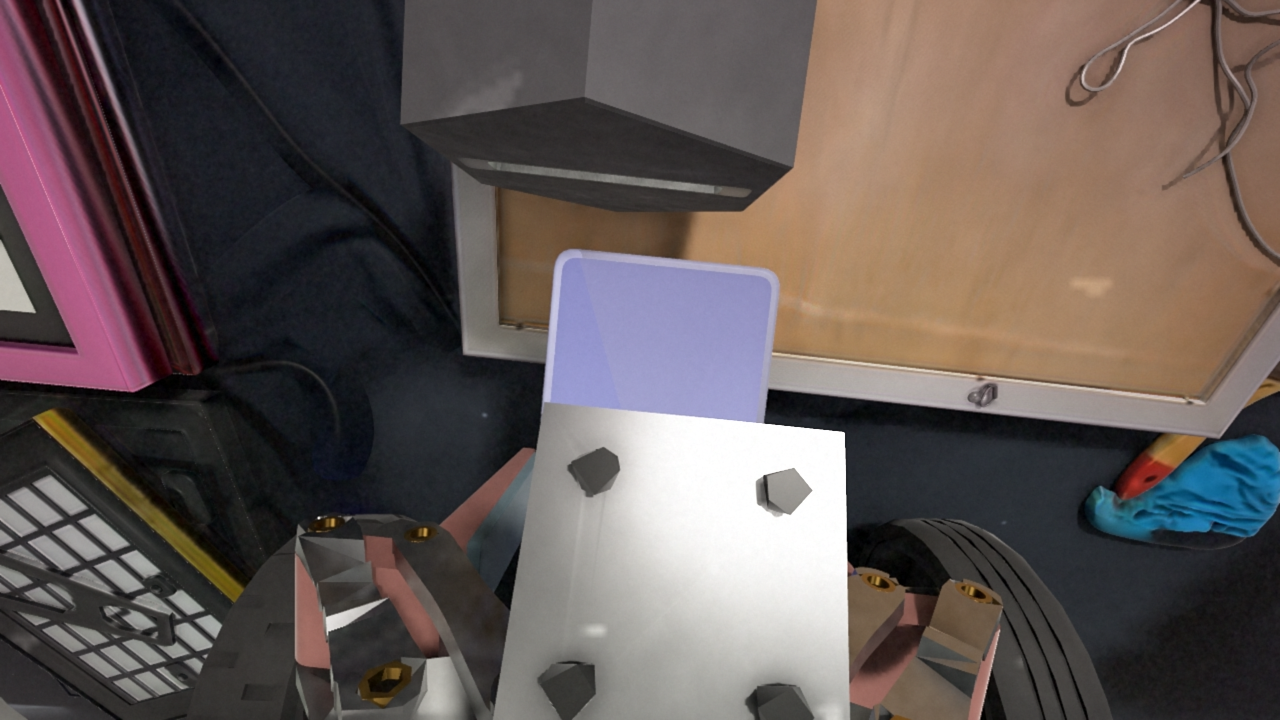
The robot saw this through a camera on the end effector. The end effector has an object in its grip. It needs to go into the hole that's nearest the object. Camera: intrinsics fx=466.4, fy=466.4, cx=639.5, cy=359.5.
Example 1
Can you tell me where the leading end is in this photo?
[668, 259]

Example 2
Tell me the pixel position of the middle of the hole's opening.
[606, 178]

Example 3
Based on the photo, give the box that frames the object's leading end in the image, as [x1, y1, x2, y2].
[561, 246, 776, 271]

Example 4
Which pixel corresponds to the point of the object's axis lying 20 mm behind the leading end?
[662, 321]

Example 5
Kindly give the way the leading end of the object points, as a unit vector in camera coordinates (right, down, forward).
[0.10, -0.99, -0.07]

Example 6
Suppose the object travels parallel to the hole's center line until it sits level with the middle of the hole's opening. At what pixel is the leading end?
[676, 186]

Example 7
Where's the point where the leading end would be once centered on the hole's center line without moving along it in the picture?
[599, 252]

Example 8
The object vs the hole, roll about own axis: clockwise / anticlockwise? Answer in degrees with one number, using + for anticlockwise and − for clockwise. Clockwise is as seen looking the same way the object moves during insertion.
1

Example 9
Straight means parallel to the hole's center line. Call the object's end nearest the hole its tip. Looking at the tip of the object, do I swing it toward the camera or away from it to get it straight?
Toward
